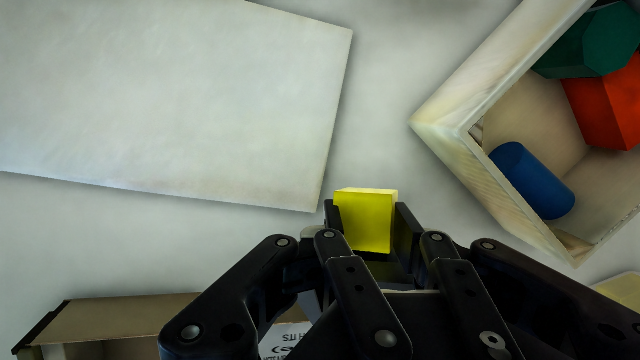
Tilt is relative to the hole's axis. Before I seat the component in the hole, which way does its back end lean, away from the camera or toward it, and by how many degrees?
Away from the camera, by 12 degrees.

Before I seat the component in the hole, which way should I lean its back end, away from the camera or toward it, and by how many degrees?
Toward the camera, by 12 degrees.

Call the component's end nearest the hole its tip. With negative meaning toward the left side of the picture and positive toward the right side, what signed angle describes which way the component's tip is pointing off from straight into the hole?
+3°

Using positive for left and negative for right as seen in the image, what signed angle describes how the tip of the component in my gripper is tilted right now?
-3°

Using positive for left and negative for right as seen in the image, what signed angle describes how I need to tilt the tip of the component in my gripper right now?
3°

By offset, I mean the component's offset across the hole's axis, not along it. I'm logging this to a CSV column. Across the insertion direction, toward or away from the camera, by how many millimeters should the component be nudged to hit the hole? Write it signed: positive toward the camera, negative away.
-11
